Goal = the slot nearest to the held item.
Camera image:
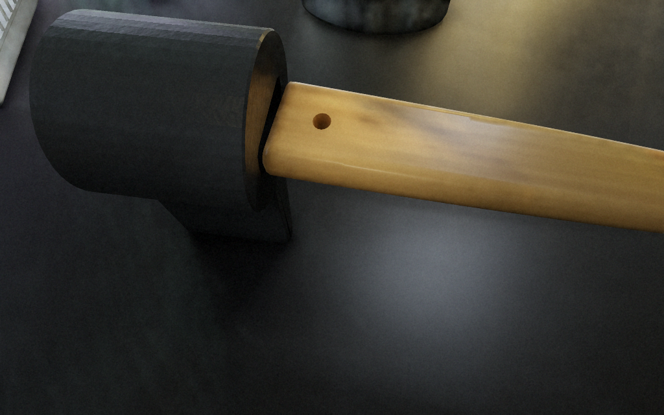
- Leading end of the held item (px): (275, 126)
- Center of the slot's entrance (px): (270, 125)
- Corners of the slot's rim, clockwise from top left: (278, 71), (282, 100), (262, 180), (255, 156)
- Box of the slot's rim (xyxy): [255, 71, 282, 180]
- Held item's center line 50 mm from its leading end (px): (468, 154)
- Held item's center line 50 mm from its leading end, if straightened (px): (465, 147)
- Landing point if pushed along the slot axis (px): (270, 125)

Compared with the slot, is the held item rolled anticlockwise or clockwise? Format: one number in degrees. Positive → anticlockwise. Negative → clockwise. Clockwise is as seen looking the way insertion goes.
0

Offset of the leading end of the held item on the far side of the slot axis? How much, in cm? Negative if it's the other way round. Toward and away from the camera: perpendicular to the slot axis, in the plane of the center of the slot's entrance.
0.0

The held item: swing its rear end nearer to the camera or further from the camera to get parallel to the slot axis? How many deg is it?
Further, 5°

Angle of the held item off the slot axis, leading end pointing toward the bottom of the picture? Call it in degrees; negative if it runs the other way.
-2

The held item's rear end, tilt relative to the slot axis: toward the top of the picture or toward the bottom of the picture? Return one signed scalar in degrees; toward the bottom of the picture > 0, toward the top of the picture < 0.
2
